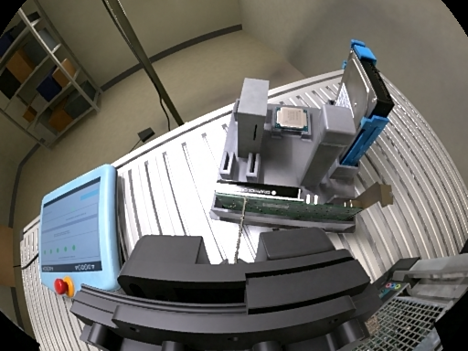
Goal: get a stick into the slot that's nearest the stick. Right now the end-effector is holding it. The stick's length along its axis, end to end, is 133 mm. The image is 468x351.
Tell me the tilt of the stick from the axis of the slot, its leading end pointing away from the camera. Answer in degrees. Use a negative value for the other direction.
5
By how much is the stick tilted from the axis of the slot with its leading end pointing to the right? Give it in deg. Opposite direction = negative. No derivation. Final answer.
0
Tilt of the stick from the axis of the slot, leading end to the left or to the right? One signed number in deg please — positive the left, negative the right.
0
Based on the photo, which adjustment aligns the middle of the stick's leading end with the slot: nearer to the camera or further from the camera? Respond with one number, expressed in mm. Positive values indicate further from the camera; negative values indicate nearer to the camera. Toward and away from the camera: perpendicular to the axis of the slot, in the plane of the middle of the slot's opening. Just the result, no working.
8
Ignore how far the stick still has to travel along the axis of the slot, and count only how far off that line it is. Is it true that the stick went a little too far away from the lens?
No
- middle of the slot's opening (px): (254, 132)
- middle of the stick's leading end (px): (245, 201)
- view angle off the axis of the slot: 54°
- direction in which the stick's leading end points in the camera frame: [0.17, -0.87, 0.46]
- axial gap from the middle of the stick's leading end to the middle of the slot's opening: 86 mm
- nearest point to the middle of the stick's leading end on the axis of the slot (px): (244, 203)
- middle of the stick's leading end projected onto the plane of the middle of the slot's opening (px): (255, 129)
